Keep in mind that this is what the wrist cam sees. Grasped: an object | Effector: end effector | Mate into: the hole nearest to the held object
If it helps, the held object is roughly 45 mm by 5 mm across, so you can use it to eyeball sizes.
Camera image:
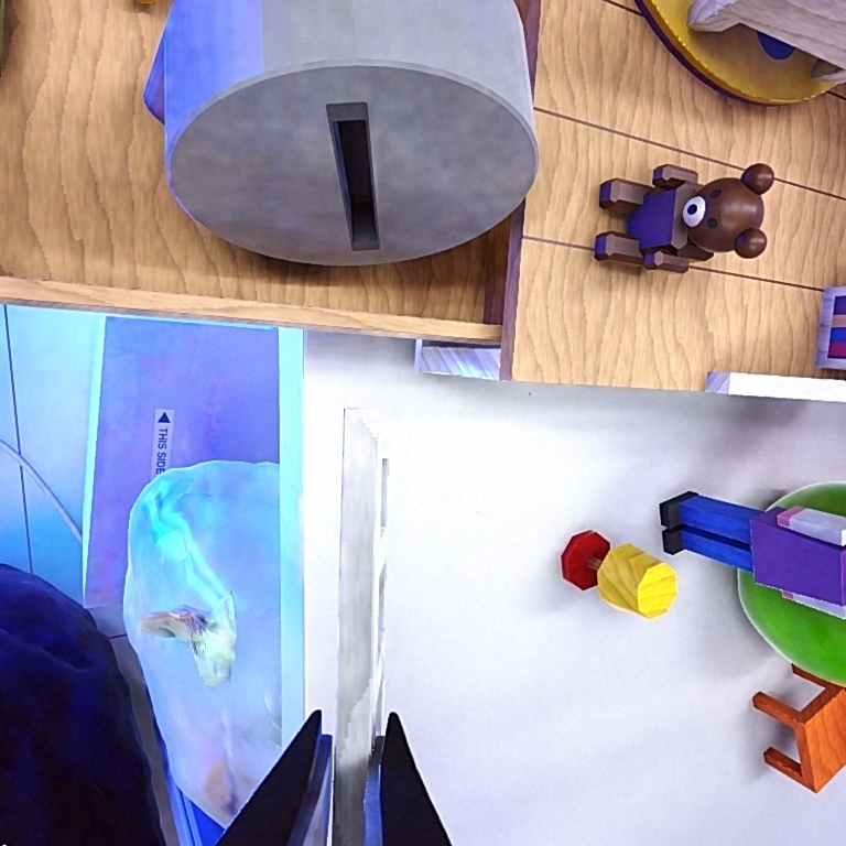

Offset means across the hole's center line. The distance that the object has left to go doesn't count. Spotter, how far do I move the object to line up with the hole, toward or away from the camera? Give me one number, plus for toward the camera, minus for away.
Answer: -11.0 mm

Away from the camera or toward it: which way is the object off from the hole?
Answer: toward

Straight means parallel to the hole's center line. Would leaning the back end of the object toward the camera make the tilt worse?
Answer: No

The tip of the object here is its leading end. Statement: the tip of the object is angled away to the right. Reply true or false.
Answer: true
